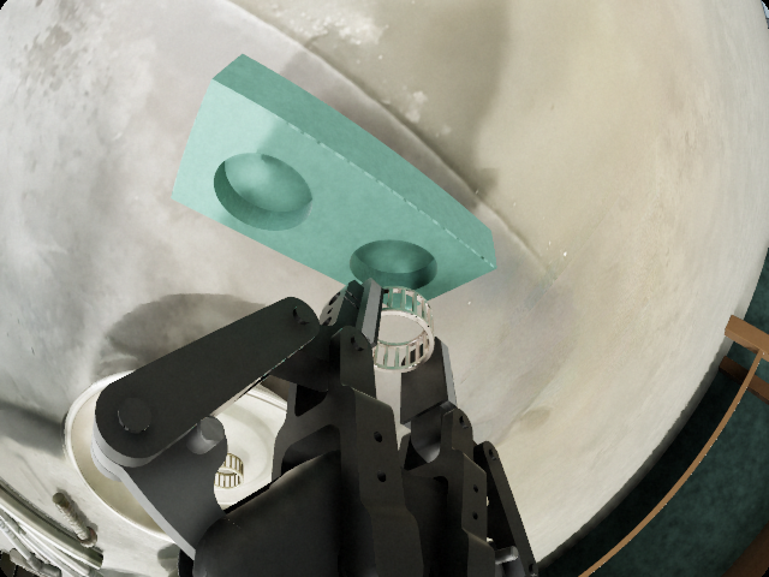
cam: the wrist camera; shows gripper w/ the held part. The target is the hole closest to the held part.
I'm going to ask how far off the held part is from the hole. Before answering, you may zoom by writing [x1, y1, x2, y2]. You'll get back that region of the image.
[300, 170, 480, 350]
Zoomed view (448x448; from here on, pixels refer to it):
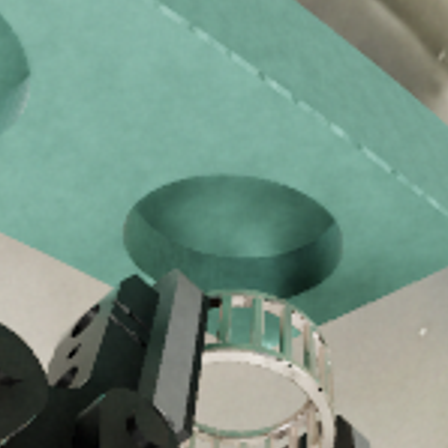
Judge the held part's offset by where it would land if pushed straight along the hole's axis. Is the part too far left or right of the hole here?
right
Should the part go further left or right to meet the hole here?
left
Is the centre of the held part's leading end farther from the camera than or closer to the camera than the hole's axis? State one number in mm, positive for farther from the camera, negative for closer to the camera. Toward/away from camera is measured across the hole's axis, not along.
13.4
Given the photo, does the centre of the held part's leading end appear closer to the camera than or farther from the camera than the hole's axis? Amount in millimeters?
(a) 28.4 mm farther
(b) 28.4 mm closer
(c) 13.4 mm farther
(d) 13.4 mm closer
c
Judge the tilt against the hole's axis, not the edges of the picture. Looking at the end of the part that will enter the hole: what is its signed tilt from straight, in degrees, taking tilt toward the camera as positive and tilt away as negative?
-27.1°
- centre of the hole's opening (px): (232, 246)
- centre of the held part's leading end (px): (236, 368)
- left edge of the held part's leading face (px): (142, 361)
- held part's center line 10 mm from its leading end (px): (233, 404)
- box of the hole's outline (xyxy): [122, 174, 343, 303]
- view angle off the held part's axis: 36.2 degrees
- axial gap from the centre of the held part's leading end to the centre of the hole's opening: 16.9 mm
